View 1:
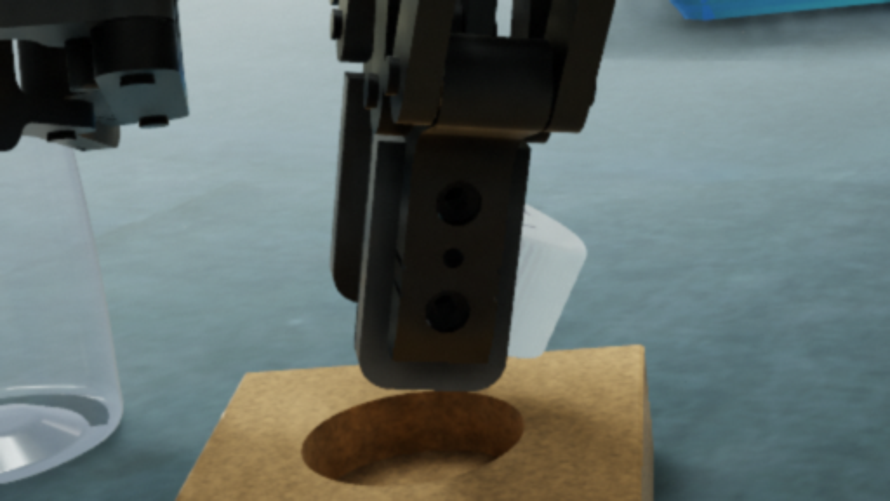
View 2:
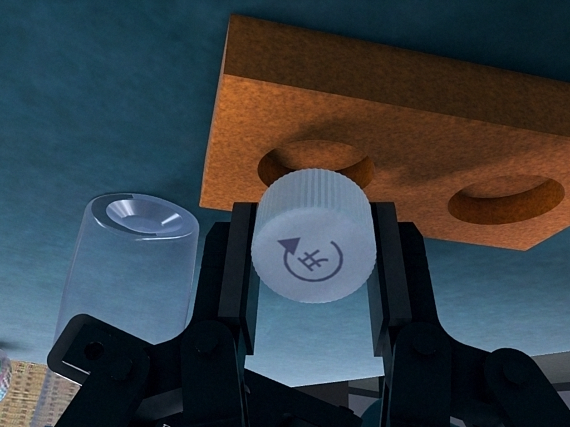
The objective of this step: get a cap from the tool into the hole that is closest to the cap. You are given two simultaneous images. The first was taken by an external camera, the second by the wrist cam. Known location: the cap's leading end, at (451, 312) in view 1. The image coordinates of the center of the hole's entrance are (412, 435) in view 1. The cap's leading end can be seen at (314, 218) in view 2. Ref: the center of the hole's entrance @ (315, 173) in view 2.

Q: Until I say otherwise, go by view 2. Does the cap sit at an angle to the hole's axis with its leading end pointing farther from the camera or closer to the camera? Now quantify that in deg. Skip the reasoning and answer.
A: farther, 31 degrees

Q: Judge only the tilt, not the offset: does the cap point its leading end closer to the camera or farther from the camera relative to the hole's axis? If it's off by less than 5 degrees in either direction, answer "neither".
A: farther
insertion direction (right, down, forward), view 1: [0.12, 0.94, 0.31]

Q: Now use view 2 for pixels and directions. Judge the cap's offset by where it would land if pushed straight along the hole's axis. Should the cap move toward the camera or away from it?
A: away

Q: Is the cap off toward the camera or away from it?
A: toward
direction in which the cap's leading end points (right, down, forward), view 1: [-0.40, 0.89, 0.20]
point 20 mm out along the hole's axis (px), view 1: (396, 320)
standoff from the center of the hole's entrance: 19.7 mm
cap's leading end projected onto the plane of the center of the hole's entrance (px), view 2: (315, 157)
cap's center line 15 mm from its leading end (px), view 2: (313, 250)
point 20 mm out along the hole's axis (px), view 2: (314, 232)
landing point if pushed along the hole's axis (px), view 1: (465, 425)

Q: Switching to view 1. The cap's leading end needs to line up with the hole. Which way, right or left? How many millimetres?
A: left, 8.7 mm

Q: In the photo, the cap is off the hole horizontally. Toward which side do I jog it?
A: The left side
